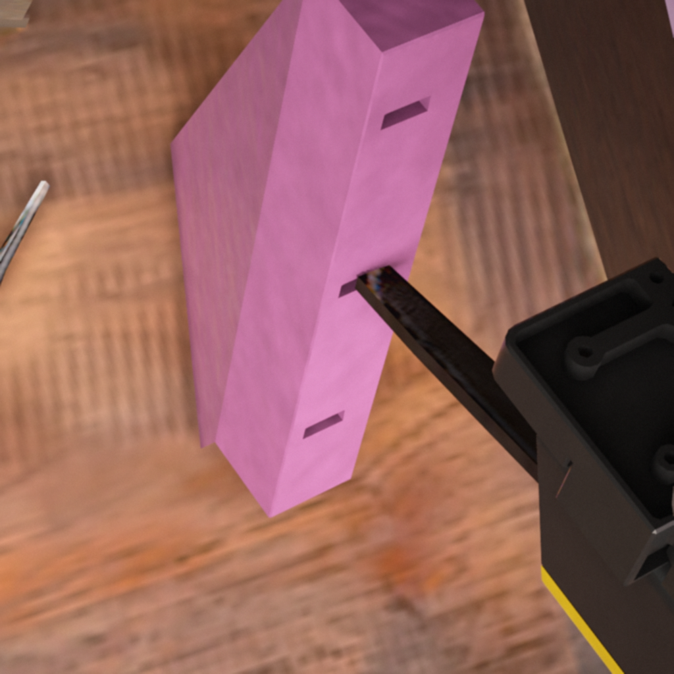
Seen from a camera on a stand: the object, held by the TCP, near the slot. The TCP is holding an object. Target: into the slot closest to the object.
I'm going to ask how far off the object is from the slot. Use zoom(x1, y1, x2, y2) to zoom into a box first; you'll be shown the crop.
zoom(270, 200, 490, 420)
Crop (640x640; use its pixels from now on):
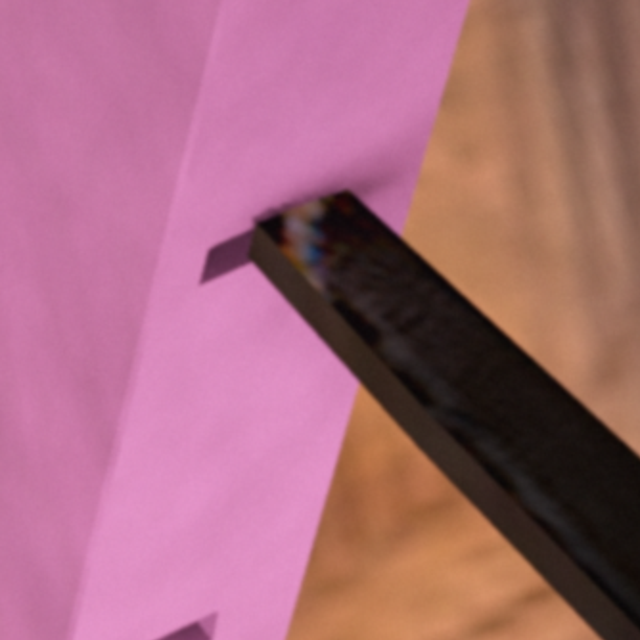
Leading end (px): (298, 222)
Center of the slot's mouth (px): (267, 238)
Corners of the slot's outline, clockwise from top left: (208, 247), (335, 191), (324, 230), (198, 287)
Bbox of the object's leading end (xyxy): [246, 187, 349, 258]
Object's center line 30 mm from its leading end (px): (549, 476)

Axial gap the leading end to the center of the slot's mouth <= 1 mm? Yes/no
Yes
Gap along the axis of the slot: 0.8 mm
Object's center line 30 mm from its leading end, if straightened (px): (527, 516)
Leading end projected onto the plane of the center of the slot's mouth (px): (291, 214)

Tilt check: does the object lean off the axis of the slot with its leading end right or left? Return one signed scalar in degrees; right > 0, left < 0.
-6

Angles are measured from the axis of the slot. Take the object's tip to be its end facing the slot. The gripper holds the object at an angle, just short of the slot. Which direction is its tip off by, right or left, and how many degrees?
Left, 6 degrees

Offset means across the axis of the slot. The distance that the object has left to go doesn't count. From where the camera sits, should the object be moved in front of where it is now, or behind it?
behind

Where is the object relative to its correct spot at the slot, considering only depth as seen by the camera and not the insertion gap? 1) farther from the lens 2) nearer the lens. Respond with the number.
2

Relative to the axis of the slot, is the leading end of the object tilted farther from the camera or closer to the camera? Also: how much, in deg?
Farther, 6°

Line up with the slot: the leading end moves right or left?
Left

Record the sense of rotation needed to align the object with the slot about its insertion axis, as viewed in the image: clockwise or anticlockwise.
anticlockwise

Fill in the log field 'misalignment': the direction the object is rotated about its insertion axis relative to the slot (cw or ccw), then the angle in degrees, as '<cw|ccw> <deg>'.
cw 8
